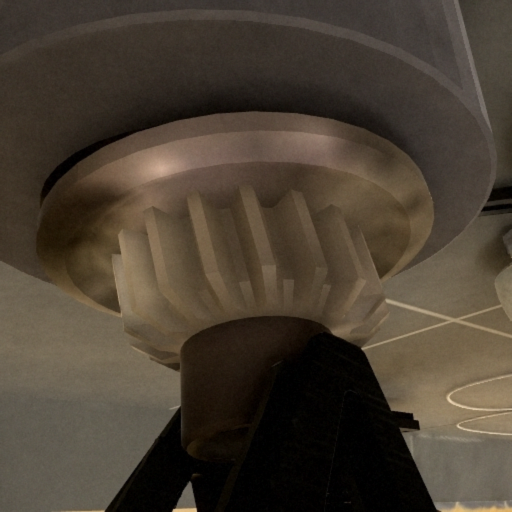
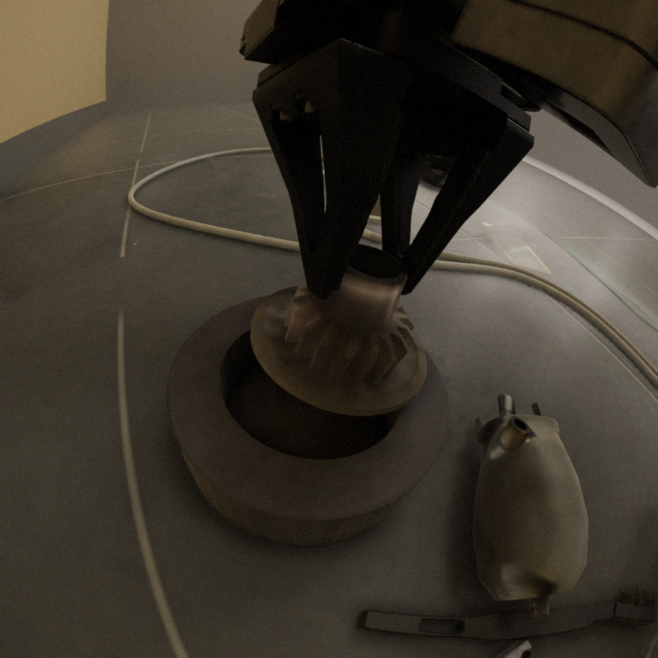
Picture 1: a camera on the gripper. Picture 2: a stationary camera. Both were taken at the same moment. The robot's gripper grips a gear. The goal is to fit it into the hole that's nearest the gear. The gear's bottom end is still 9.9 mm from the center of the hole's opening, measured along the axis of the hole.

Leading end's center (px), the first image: (237, 232)
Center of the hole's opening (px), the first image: (219, 225)
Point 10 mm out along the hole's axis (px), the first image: (219, 261)
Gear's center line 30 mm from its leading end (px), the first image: (252, 364)
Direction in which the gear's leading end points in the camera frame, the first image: [-0.11, -0.87, 0.48]
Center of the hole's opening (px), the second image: (312, 376)
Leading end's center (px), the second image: (338, 346)
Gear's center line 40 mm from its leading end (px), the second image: (364, 270)
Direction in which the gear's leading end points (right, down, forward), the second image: [-0.24, 0.75, 0.61]
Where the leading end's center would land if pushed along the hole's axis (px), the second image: (335, 360)
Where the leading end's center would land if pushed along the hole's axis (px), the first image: (237, 194)
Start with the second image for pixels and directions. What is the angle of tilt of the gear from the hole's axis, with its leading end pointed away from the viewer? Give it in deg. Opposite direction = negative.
-2
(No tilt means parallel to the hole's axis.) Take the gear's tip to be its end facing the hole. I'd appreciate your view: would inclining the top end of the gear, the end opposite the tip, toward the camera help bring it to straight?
Yes
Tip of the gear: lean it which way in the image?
Right
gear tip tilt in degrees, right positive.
-6
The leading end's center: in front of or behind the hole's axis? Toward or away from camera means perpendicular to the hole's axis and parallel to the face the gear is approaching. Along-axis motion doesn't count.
Behind
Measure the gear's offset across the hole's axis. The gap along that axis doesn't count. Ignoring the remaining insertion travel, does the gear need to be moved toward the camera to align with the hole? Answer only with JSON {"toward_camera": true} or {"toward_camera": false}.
{"toward_camera": true}
